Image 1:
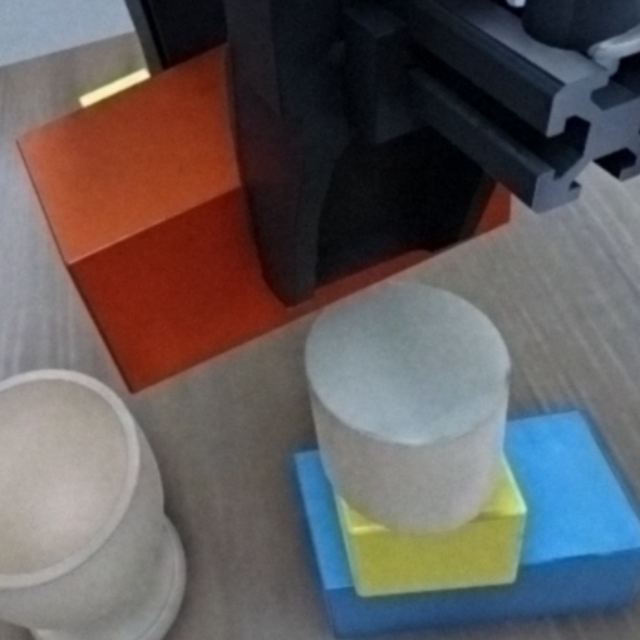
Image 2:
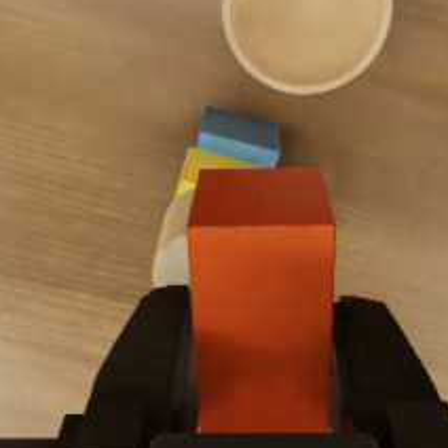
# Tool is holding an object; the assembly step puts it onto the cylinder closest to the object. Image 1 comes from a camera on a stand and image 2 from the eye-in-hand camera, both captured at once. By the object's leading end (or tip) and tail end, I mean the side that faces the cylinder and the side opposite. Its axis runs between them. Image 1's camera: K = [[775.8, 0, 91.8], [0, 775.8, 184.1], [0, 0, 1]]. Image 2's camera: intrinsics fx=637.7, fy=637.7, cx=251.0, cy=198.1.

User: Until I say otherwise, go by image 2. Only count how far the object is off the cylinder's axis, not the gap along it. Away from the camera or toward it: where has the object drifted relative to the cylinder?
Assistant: Toward it
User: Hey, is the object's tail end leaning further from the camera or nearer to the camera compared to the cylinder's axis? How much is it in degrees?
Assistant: 1° nearer
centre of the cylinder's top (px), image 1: (402, 355)
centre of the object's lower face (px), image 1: (276, 243)
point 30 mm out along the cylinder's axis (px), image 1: (397, 223)
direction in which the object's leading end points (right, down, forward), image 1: [0.30, 0.71, 0.64]
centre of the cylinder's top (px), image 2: (203, 278)
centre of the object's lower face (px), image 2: (262, 278)
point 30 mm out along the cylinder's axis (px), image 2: (194, 347)
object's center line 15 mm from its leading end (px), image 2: (263, 313)
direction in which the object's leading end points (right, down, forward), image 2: [0.00, -0.42, 0.91]
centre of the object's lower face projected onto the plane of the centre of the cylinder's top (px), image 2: (262, 245)
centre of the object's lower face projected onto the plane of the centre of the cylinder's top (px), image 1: (288, 308)
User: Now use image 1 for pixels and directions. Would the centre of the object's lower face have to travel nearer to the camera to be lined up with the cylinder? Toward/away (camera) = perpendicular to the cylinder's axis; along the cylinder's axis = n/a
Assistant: yes
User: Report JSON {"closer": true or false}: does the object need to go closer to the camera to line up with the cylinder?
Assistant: {"closer": true}
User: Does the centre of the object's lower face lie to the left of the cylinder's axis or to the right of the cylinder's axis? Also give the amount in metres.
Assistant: 0.0167 m left
